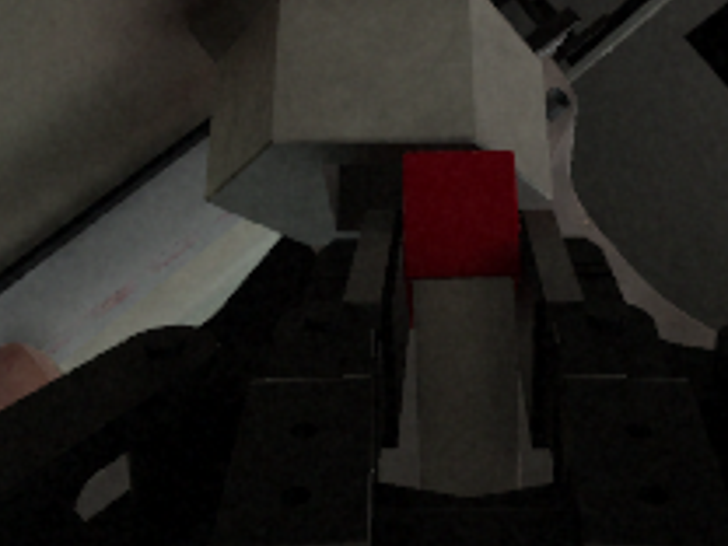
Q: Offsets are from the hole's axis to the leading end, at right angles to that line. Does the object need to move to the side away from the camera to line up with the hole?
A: Yes
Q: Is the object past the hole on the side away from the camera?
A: No
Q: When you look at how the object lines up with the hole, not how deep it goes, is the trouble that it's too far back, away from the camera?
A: No
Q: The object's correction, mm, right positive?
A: -14.3 mm
